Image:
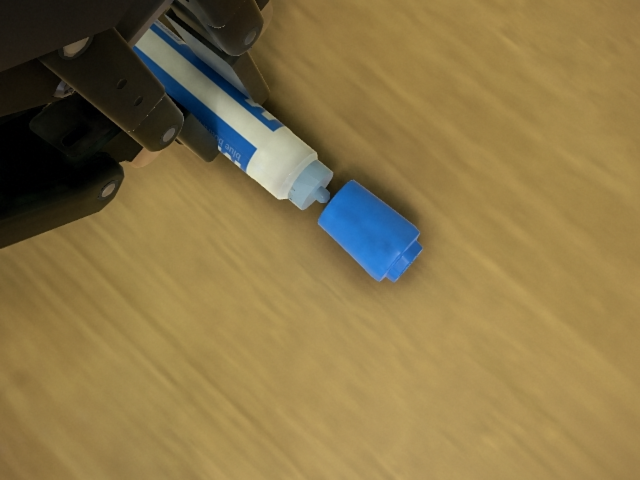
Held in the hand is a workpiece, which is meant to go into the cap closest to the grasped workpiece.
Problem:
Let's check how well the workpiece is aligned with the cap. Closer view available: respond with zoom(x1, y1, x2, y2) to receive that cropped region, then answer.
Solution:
zoom(170, 60, 400, 290)
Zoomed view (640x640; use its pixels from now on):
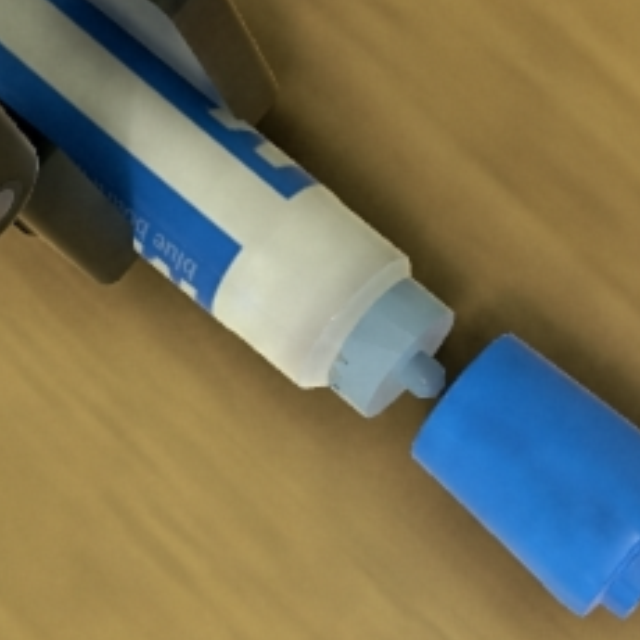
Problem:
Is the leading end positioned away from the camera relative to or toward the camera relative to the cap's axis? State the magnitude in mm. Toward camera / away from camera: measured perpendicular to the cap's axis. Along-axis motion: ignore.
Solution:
Toward, 1.2 mm
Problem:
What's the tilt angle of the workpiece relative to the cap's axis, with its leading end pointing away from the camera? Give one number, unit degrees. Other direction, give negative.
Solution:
0
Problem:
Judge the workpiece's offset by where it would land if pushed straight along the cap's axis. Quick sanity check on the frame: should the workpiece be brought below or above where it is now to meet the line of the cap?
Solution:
Above
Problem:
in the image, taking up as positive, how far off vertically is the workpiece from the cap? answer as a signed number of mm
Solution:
-1.0 mm
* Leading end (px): [441, 391]
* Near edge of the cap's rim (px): [452, 386]
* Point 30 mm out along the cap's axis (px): [238, 208]
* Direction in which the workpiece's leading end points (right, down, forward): [0.75, 0.64, -0.14]
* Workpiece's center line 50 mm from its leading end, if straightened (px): [74, 85]
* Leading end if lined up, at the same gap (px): [448, 384]
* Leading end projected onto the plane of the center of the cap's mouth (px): [452, 400]
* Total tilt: 0°
